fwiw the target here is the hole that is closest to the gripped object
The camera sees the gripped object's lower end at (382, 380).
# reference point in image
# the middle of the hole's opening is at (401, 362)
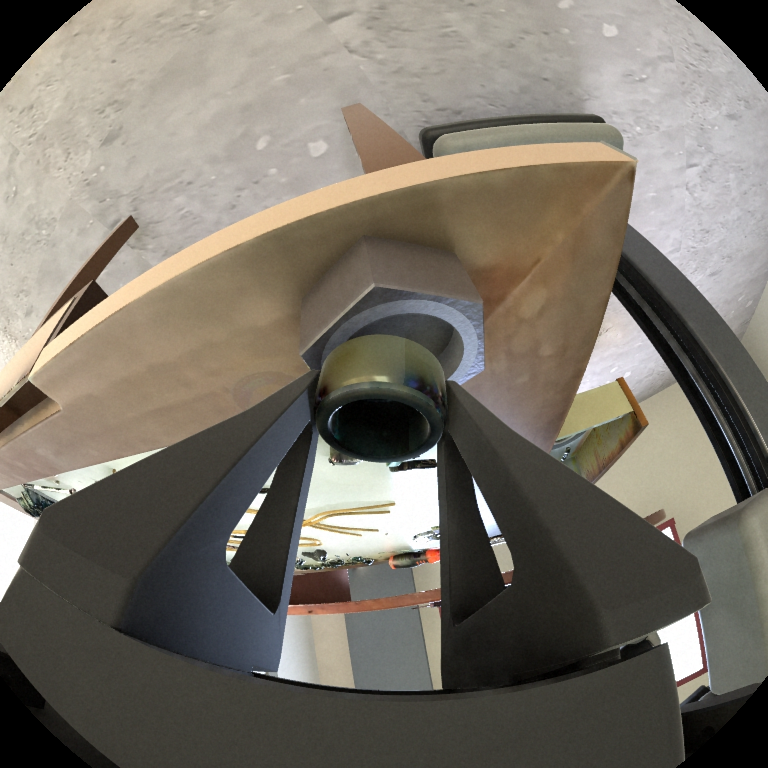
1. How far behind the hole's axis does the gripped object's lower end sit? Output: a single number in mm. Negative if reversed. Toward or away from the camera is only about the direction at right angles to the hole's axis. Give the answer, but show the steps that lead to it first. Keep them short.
Leading end at (382, 380), hole at (401, 362)
Gap along the axis ≈ 4.3 mm
Pushed straight in, it lands at (380, 369)
Its miss has a component of 2.3 px away from the viewer
Scale that way ≈ 2.18 px/mm
Offset = 2.3 / 2.18 = 1.1 mm
So: +1.1
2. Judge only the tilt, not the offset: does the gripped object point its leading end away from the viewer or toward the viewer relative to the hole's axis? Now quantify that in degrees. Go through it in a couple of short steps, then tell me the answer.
Leading end at (382, 380)
10 mm back along its center line: (380, 407)
If it were straight, that would be at (387, 410)
The difference has a component of 2.6 px toward the viewer
At about 2.02 px/mm, that's 2.6 / 2.02 = 1.3 mm
Its back end leans asin(1.3 / 10) = 7° that way, so its leading end points away from the viewer
So: 7° away
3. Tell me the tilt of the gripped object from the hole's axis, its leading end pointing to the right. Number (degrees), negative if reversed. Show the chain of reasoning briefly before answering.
Leading end at (382, 380)
10 mm back along its center line: (380, 407)
If it were straight, that would be at (387, 410)
The difference has a component of 6.4 px to the left
At about 3.73 px/mm, that's 6.4 / 3.73 = 1.7 mm
Its back end leans asin(1.7 / 10) = 10° that way, so its leading end points to the right
So: +10
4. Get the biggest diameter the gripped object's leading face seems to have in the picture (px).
123
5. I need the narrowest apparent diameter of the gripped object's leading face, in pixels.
86
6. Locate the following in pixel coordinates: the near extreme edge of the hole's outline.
(393, 314)
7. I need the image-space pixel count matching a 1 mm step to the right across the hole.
3.4
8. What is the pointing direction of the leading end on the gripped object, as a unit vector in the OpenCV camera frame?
[0.05, -0.73, 0.68]
